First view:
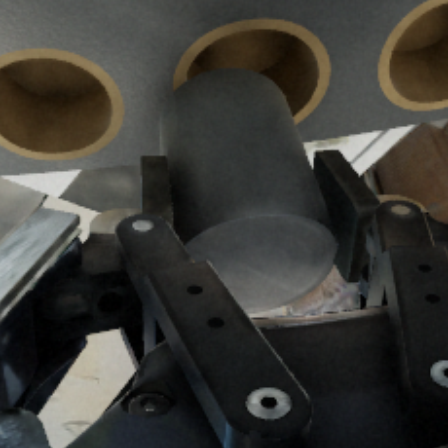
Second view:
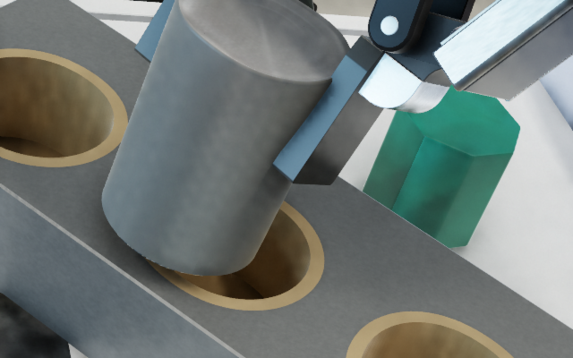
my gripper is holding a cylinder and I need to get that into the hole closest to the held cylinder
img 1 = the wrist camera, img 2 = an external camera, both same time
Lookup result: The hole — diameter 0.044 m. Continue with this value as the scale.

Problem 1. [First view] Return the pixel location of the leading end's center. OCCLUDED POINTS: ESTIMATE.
(224, 120)
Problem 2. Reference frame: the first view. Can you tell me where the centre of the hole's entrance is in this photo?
(252, 84)
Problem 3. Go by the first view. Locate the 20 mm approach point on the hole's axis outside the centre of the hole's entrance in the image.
(261, 128)
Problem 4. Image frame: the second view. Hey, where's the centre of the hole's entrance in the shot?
(229, 239)
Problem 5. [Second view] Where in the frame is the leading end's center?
(180, 221)
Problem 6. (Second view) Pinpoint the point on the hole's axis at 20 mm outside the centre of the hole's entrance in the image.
(249, 183)
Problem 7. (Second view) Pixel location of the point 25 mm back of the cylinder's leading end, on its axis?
(213, 146)
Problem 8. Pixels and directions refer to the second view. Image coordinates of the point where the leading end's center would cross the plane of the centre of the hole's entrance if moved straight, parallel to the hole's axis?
(175, 234)
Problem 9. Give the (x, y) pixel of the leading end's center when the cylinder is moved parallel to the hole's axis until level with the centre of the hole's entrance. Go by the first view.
(222, 110)
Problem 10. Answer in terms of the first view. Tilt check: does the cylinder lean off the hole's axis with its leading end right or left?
left
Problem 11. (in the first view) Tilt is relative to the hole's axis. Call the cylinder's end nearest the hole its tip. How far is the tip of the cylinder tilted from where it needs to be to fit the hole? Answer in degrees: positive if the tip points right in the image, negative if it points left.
-3°
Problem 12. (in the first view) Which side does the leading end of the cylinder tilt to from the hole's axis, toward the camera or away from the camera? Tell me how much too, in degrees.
6 degrees away
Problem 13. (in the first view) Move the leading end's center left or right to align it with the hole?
right
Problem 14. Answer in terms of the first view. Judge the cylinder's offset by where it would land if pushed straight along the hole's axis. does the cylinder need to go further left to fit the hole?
no
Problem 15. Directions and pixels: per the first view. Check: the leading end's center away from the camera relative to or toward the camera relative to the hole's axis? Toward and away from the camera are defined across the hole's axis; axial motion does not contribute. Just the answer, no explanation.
away
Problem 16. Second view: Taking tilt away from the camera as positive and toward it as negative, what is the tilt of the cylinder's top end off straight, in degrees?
+5°
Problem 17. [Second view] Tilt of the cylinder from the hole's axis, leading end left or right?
left
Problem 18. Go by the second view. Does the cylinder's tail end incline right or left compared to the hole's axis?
right
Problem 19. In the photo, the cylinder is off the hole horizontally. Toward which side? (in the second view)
The left side
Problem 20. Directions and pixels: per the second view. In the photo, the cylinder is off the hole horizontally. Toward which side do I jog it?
The right side
